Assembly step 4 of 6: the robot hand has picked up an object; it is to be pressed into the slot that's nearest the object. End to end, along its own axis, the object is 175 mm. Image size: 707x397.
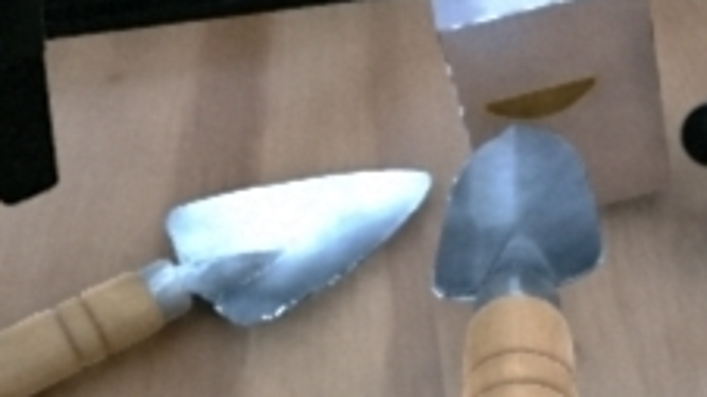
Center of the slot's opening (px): (542, 103)
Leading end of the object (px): (516, 124)
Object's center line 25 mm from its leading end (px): (517, 175)
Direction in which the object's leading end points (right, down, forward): [0.00, -0.51, 0.86]
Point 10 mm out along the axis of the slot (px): (549, 126)
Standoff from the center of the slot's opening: 17.9 mm
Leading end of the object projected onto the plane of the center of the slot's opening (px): (505, 83)
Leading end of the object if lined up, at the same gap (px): (555, 145)
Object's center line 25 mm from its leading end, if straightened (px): (532, 191)

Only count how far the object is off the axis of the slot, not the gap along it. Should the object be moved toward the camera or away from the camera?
away from the camera

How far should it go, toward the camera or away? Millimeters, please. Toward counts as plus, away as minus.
-8.9 mm

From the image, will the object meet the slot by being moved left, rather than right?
No

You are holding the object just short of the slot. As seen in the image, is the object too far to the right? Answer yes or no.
No

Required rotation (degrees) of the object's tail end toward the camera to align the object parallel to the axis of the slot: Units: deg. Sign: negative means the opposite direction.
-11

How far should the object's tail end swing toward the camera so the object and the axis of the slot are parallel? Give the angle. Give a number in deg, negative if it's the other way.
-11

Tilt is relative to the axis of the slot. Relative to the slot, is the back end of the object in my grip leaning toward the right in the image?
No

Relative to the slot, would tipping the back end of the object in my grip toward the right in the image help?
Yes
